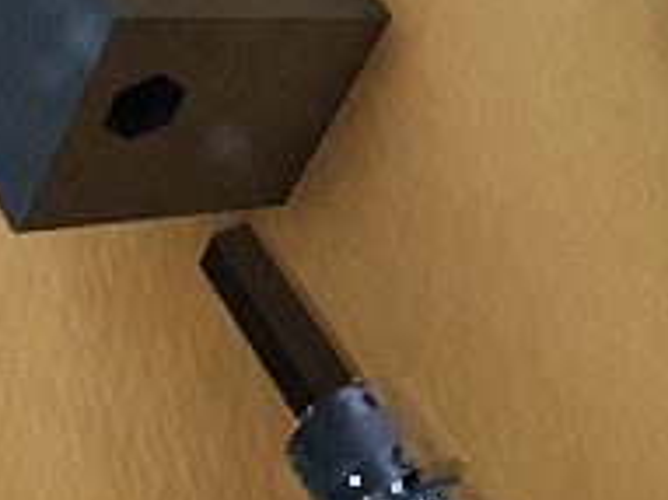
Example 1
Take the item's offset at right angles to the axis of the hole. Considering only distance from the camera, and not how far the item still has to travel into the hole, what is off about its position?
It is too close to the camera

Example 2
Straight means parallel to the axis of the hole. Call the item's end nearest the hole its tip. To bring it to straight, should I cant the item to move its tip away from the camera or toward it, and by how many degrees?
Tip toward the camera, 4.4°
